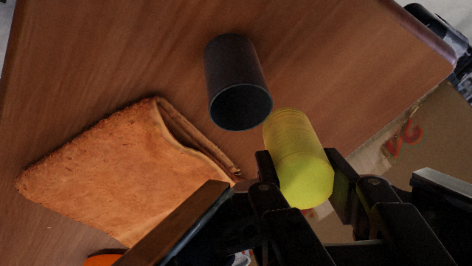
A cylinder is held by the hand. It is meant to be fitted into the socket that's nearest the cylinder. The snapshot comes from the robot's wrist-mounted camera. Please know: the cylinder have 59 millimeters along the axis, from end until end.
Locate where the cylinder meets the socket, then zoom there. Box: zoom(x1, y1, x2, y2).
zoom(160, 6, 420, 266)
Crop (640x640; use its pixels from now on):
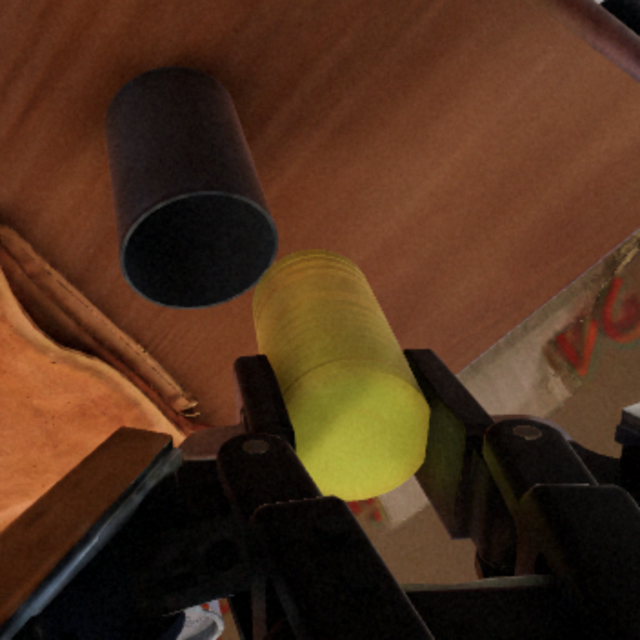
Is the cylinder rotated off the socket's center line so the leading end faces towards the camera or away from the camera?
away
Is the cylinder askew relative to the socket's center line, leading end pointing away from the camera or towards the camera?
away
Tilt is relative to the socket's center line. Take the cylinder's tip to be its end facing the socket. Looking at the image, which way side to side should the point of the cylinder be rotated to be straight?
Left
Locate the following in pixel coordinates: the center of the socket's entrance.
(199, 254)
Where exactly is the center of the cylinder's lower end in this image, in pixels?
(311, 303)
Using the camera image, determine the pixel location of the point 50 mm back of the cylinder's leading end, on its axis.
(345, 410)
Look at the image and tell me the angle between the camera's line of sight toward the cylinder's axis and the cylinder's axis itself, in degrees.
26°
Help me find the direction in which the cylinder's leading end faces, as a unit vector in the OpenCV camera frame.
[0.00, -0.43, 0.90]
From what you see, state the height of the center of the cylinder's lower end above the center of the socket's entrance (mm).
25.7 mm
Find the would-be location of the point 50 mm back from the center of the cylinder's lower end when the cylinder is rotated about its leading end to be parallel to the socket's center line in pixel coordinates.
(370, 475)
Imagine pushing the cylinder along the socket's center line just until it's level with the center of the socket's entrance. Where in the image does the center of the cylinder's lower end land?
(287, 235)
